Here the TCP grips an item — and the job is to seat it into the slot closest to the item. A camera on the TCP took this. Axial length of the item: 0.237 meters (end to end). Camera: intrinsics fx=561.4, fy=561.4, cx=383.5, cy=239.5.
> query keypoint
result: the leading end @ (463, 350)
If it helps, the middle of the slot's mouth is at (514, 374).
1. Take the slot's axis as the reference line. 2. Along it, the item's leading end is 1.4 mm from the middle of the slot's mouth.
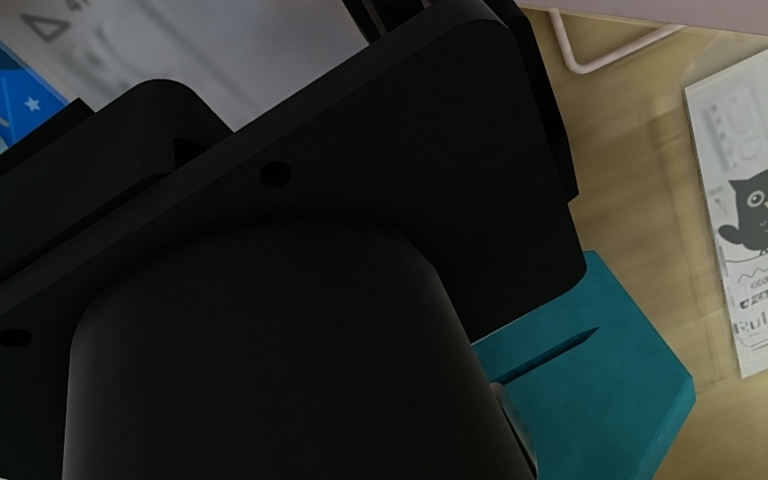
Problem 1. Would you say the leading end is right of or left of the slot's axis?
Left
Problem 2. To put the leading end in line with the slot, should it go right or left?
Right
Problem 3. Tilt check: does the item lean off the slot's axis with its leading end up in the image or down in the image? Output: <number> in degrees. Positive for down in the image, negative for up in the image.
7.5
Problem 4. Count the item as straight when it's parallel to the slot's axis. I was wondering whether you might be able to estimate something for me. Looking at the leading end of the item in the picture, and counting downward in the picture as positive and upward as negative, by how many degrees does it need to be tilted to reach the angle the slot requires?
-7.5°
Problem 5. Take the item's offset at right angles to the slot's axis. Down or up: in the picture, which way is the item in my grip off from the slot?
up
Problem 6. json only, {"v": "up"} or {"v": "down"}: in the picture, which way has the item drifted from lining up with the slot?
{"v": "up"}
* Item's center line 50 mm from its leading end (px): (413, 293)
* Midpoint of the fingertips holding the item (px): (206, 40)
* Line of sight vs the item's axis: 37.6°
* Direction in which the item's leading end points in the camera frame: [0.50, 0.60, 0.63]
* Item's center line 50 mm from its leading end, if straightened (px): (419, 305)
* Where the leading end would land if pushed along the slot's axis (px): (464, 351)
